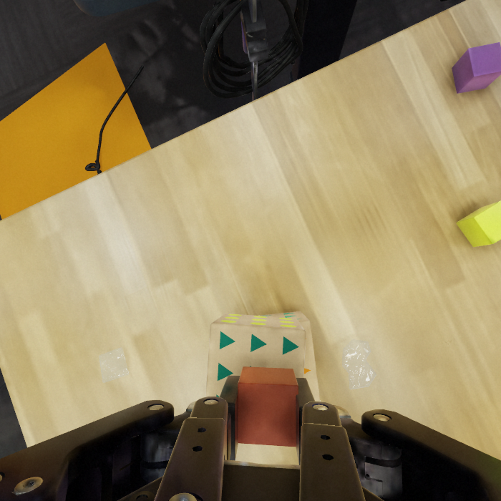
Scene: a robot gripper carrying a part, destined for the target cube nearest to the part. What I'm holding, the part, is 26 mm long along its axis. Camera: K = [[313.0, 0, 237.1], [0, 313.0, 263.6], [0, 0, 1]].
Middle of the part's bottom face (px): (267, 392)
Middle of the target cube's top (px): (254, 375)
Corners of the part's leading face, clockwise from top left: (242, 366), (293, 368), (293, 420), (241, 417)
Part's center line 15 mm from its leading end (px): (267, 404)
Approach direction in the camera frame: [0.10, 0.05, 0.99]
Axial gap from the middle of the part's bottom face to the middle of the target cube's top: 16.6 mm
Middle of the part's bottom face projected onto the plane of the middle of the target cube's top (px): (267, 381)
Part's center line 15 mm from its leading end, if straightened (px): (267, 404)
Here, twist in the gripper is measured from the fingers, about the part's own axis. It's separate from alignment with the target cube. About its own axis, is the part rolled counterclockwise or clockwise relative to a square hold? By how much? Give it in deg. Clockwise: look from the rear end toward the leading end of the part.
0 deg
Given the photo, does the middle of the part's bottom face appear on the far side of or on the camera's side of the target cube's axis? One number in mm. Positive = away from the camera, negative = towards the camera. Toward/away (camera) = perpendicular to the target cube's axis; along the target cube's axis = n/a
2.5
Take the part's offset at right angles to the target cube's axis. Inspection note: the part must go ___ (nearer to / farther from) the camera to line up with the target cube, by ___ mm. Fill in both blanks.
Nearer to, 2.5 mm
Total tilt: 1 deg
